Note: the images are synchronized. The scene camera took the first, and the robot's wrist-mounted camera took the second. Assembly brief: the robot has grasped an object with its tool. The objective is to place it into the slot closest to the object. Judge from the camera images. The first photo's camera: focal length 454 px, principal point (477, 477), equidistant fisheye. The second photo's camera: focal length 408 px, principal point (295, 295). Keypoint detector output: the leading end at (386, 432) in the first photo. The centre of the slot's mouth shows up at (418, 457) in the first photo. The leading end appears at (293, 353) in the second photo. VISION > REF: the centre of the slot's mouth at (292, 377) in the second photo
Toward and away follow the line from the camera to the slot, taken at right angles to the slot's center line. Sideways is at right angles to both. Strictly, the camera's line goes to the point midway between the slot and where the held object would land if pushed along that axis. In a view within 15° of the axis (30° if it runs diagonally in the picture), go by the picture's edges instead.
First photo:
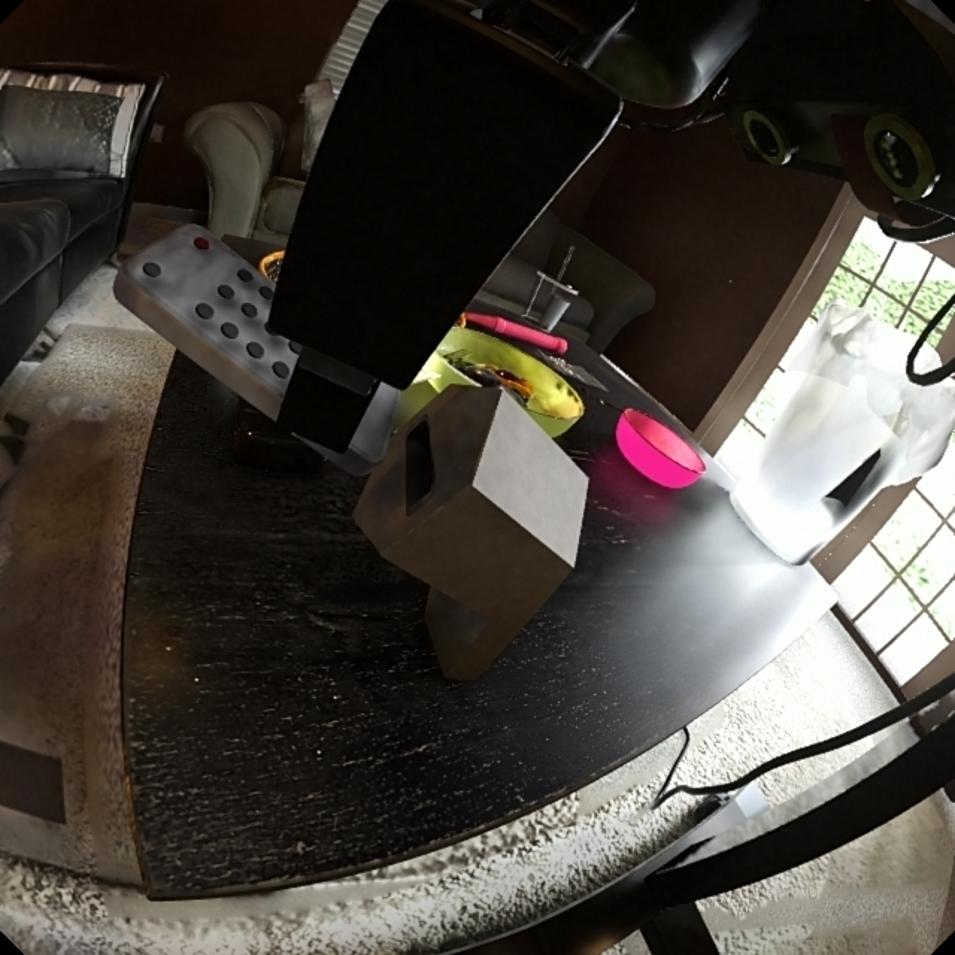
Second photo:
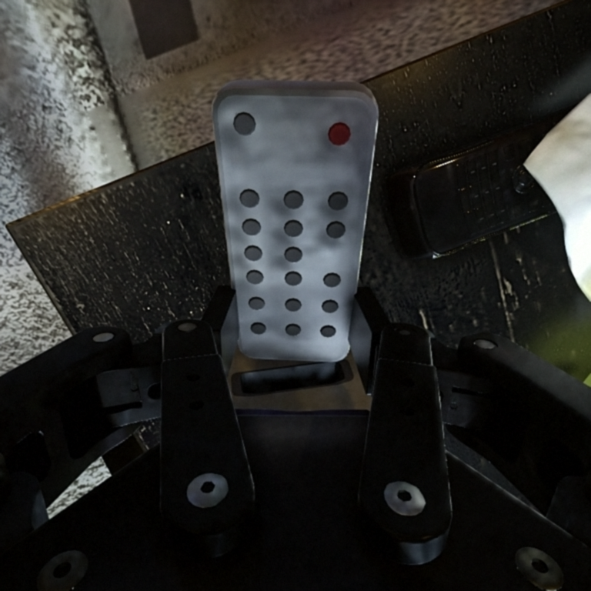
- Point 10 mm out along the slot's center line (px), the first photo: (398, 441)
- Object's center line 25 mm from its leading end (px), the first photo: (328, 388)
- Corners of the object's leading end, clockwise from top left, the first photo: (387, 406), (404, 392), (384, 465), (366, 479)
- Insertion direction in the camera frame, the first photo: [0.65, 0.55, 0.52]
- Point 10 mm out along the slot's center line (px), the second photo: (292, 362)
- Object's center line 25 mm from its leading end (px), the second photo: (294, 306)
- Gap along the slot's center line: 15.0 mm
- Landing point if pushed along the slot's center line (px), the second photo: (293, 376)
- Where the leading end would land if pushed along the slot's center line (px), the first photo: (417, 457)
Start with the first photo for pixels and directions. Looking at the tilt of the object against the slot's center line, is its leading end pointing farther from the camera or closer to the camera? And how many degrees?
1.3° closer
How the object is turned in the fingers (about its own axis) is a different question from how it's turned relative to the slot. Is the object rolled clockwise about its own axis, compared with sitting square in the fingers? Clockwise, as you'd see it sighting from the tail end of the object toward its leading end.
Yes
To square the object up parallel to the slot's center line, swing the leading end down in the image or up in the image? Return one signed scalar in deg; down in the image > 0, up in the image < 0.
1.3
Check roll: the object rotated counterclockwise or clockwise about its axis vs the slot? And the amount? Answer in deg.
12.6° clockwise
